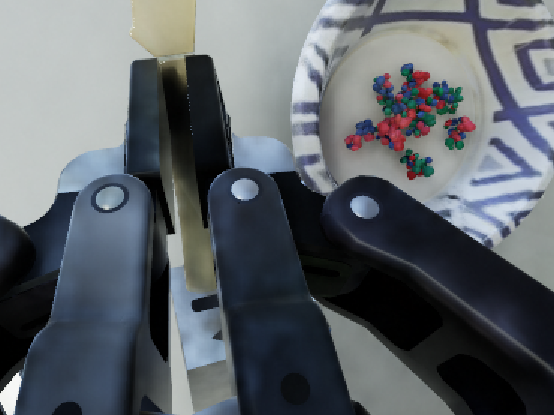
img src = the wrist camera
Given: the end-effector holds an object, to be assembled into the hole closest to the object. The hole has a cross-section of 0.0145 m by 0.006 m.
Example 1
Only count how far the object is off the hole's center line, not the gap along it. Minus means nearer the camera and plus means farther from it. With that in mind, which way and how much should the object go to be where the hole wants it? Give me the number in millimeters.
+2.8 mm
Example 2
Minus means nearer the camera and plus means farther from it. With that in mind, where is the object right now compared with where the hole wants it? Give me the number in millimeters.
-2.8 mm
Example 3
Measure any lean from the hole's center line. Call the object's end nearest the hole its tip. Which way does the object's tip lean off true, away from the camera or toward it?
Toward
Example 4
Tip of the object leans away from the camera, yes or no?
No
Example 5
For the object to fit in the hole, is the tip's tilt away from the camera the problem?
No
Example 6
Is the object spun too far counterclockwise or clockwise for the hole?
Clockwise
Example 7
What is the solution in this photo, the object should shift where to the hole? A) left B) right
B
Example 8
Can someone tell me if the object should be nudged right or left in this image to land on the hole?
It should be nudged right.
